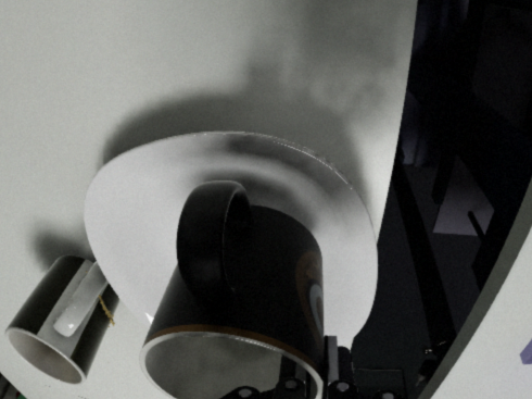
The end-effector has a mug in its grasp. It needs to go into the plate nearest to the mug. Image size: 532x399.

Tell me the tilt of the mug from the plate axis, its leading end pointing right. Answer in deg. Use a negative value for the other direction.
-1
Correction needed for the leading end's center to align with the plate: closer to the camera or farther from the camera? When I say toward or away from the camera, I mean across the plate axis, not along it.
Farther
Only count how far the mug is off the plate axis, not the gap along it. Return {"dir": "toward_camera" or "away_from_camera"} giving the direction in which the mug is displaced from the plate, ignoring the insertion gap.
{"dir": "toward_camera"}
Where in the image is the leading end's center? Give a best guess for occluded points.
[254, 260]
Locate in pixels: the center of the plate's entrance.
[221, 280]
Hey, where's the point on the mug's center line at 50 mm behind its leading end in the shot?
[241, 322]
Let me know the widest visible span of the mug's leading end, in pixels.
135 px
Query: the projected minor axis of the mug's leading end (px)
99 px
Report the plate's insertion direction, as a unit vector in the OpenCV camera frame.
[0.08, -0.62, 0.78]
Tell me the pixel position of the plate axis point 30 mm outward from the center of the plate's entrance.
[211, 313]
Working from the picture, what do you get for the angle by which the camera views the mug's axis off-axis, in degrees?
44°
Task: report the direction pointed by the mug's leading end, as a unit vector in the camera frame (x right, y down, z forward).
[0.06, -0.62, 0.78]
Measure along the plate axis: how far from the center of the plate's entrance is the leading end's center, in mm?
4.1 mm
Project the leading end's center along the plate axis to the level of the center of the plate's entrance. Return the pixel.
[255, 255]
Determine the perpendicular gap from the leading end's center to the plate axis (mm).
36.2 mm
